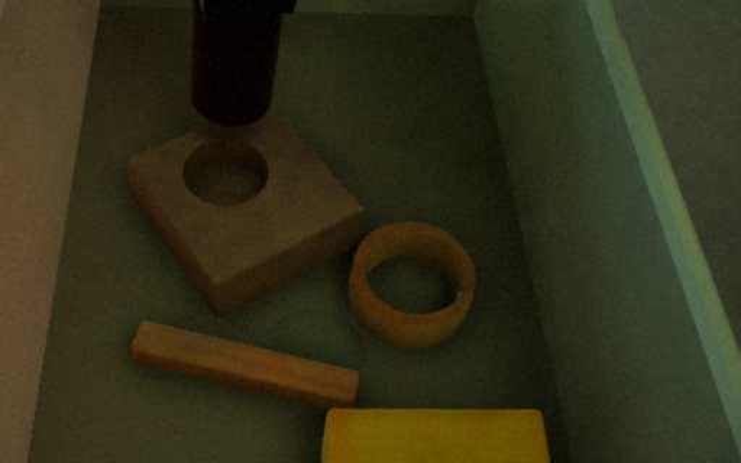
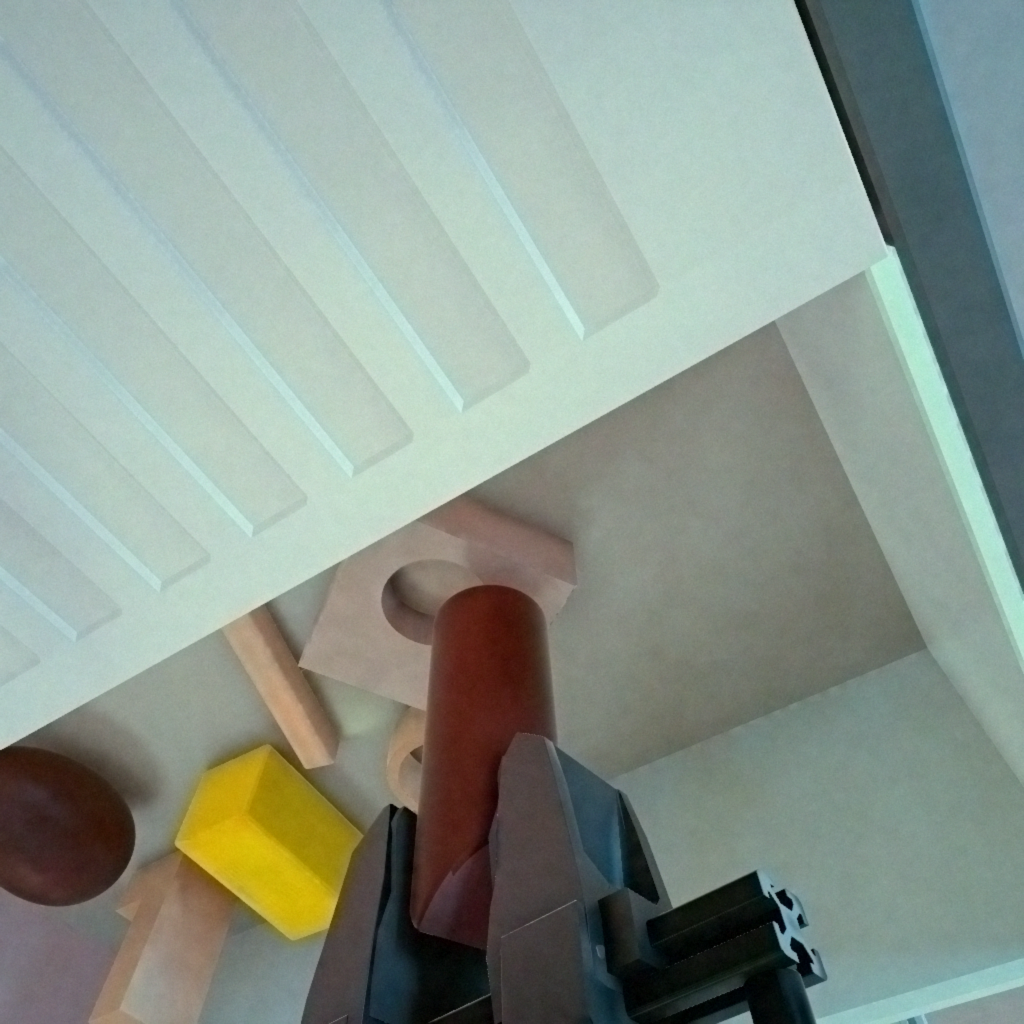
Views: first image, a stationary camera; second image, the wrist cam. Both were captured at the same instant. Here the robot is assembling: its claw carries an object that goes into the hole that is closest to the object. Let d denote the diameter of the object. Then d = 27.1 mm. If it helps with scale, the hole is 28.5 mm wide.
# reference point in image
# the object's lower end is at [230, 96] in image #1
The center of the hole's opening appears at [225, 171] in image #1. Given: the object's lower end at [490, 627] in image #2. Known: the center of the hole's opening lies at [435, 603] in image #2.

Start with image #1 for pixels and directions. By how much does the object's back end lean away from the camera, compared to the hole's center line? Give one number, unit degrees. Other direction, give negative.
-1

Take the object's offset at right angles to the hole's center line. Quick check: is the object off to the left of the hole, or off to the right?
It's off to the right.

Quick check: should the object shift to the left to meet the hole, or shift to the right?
It should shift to the left.

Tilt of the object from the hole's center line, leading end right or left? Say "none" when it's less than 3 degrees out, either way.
left

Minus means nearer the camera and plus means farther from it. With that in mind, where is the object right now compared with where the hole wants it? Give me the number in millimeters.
+16.5 mm

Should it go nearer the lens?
Yes
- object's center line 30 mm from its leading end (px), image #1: [236, 26]
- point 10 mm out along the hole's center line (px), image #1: [225, 151]
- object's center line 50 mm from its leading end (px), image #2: [491, 811]
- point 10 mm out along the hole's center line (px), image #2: [432, 628]
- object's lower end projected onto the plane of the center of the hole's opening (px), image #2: [492, 581]
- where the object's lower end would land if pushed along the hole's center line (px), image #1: [232, 134]

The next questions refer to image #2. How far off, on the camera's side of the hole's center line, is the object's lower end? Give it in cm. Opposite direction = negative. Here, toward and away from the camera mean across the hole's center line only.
0.88

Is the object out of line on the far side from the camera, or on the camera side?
On the camera side, 8.8 mm.

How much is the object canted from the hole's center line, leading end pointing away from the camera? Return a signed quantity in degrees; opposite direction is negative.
-4

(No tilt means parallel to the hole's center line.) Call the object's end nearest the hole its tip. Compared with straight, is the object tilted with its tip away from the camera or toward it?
It's tilted with its tip toward the camera.
